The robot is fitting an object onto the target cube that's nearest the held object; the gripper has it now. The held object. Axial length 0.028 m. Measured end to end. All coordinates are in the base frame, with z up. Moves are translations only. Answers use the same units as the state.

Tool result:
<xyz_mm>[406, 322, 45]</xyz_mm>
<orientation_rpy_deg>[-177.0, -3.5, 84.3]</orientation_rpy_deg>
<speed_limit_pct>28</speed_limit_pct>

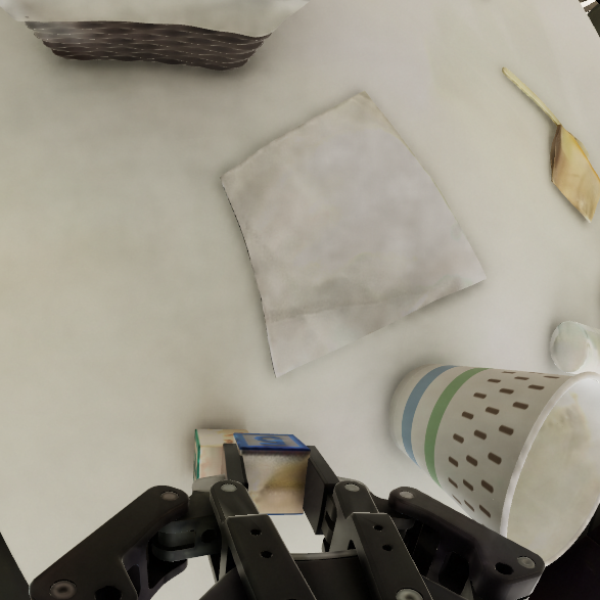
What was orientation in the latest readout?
[-177.0, -3.5, 84.3]

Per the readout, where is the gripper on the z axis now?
45
